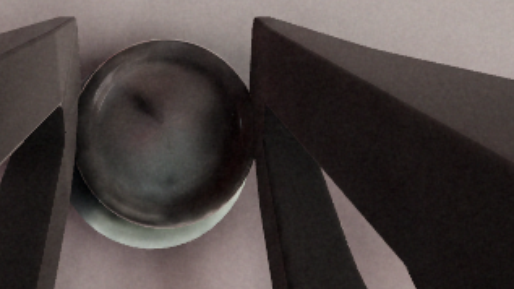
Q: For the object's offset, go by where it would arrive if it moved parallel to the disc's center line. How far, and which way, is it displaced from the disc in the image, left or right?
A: 1.8 mm right
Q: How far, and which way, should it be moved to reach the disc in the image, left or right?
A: 1.8 mm left
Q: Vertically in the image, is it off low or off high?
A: High
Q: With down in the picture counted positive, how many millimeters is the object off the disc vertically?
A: -0.8 mm
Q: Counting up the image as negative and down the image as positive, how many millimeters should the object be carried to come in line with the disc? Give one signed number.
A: +0.8 mm
